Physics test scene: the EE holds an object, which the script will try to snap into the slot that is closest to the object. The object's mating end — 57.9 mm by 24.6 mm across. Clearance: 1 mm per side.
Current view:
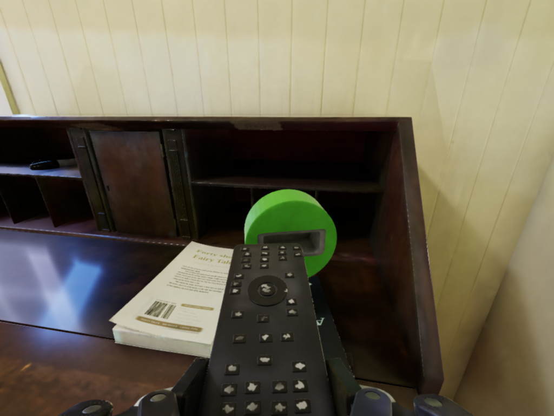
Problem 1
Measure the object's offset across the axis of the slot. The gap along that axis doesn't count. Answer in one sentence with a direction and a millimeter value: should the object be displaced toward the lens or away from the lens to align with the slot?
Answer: It should be displaced 20.3 mm away from the lens.
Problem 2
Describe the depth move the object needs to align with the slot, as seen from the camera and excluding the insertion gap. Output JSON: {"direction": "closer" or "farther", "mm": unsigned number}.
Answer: {"direction": "farther", "mm": 20.3}
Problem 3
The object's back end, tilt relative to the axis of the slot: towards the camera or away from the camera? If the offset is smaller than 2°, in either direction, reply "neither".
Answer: Away
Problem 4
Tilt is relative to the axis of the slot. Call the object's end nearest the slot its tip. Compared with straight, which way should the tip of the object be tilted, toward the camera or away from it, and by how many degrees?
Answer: Away from the camera, 3°
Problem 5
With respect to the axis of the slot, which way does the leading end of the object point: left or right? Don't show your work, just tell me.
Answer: Right
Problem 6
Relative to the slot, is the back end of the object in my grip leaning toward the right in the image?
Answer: No
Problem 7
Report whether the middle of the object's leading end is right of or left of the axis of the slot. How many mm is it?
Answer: 24.4 mm left
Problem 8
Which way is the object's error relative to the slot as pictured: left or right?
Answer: Left
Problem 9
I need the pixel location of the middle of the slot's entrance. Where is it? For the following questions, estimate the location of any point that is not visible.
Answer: x=292, y=244
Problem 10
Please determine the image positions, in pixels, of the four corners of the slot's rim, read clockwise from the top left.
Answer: x=263, y=235, x=320, y=231, x=318, y=253, x=264, y=257
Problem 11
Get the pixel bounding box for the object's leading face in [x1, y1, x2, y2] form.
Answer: [236, 242, 298, 264]
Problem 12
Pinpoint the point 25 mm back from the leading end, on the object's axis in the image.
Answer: x=268, y=273
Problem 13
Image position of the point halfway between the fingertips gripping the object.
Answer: x=267, y=373
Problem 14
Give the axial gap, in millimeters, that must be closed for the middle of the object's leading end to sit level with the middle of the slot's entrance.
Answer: 34.5 mm
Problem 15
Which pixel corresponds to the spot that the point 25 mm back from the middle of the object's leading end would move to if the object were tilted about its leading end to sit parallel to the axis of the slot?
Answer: x=271, y=270
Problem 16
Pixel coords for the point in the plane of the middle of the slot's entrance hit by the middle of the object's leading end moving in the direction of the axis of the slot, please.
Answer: x=264, y=235
